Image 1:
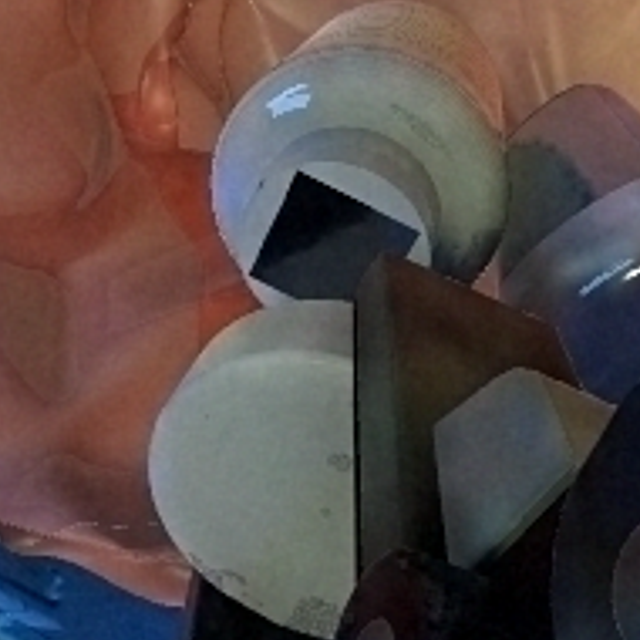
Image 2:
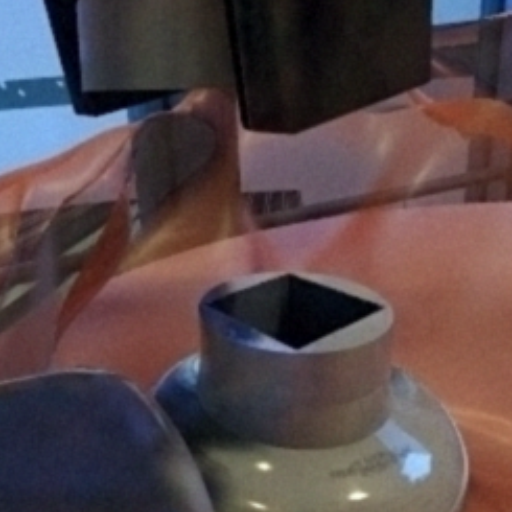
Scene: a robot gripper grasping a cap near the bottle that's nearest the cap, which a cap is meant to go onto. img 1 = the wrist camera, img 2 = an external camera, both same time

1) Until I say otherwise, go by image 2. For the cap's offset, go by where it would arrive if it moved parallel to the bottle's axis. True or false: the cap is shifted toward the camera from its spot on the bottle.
True
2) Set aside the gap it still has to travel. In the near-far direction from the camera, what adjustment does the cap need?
Move it farther from the camera.
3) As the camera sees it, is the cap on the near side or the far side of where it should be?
the near side
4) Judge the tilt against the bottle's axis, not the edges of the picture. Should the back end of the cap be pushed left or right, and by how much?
Left, 2°
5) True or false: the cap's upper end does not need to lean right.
true
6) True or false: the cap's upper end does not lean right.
false
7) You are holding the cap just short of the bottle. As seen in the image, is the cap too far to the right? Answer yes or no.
No
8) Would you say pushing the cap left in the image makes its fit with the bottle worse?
Yes
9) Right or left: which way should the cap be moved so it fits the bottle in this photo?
right
